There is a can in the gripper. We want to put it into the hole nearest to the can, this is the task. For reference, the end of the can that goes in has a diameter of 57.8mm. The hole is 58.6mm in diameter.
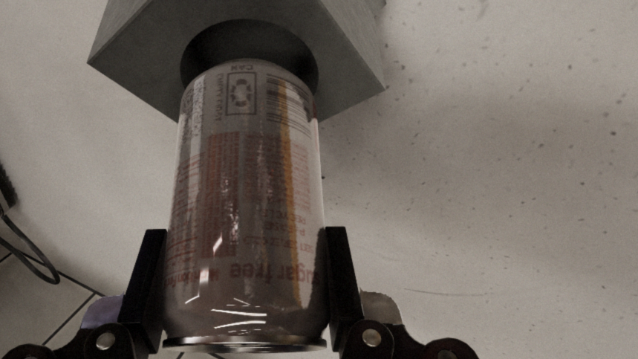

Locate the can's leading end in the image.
[249, 97]
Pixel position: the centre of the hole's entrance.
[249, 81]
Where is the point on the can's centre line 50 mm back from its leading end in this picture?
[247, 200]
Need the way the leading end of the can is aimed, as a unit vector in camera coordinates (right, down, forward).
[-0.01, -0.92, 0.39]
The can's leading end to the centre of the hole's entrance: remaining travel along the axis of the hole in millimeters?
3 mm
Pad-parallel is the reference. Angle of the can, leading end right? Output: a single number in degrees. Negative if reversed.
0
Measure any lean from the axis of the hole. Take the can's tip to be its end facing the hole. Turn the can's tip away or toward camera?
away
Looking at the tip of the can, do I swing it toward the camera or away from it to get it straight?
Away
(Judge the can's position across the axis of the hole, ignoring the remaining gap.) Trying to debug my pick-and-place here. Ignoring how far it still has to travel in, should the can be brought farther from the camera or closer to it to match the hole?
Closer
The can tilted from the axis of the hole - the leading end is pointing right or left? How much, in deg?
left, 2°
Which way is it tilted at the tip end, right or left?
left
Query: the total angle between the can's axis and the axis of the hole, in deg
5°
